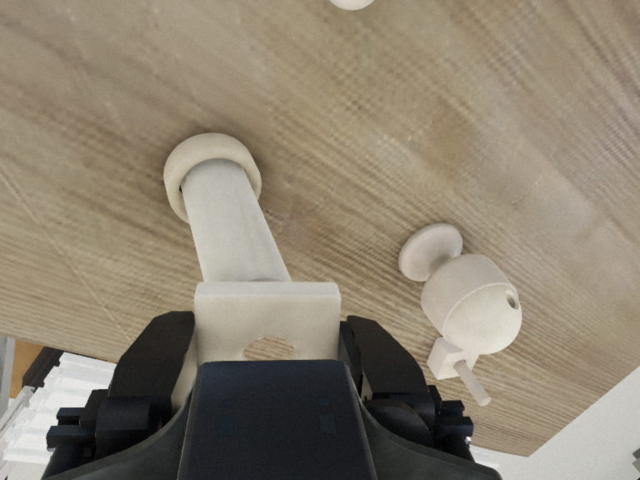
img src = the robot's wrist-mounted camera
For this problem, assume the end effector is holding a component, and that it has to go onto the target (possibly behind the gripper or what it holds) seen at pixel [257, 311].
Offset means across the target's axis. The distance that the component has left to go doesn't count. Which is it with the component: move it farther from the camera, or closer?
Move it closer to the camera, 2 mm.
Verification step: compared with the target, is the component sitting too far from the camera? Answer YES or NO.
YES
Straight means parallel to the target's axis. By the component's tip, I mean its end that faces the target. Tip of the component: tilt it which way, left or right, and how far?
10° to the left
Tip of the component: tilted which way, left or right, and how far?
10° to the right
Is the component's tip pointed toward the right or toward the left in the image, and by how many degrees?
Toward the right, 10°
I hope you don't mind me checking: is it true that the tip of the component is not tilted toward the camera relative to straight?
Yes
